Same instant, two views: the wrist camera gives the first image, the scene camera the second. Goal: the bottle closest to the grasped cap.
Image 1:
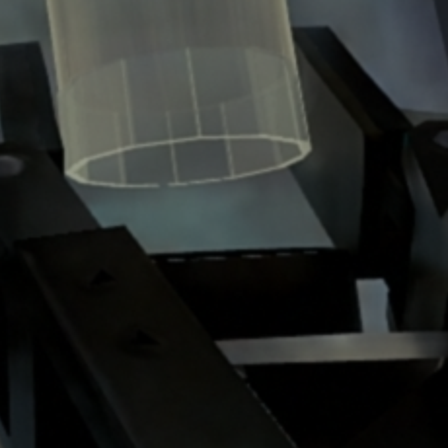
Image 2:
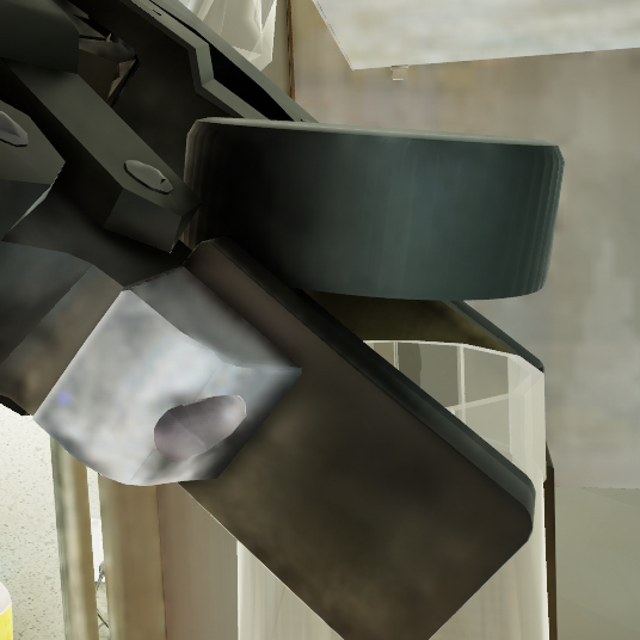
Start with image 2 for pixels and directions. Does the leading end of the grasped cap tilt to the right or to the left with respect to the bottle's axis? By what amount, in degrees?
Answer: left, 8 degrees

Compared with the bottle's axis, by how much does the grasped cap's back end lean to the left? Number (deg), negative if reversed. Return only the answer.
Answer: -8

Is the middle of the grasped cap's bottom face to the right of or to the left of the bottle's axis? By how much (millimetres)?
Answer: left, 2 mm

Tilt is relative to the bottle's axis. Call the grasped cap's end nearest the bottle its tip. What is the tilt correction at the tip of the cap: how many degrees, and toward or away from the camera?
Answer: 2° toward the camera

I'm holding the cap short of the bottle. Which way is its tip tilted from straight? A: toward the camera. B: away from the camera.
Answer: B
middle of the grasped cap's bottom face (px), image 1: (195, 253)
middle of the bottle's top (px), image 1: (186, 164)
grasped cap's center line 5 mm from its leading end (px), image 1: (199, 291)
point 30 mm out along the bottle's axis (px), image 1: (217, 385)
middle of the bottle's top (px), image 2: (380, 370)
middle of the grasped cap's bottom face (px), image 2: (356, 262)
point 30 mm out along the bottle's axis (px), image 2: (372, 111)
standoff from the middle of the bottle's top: 13 mm
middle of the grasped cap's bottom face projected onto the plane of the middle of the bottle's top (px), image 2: (359, 371)
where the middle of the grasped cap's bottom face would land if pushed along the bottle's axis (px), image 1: (183, 161)
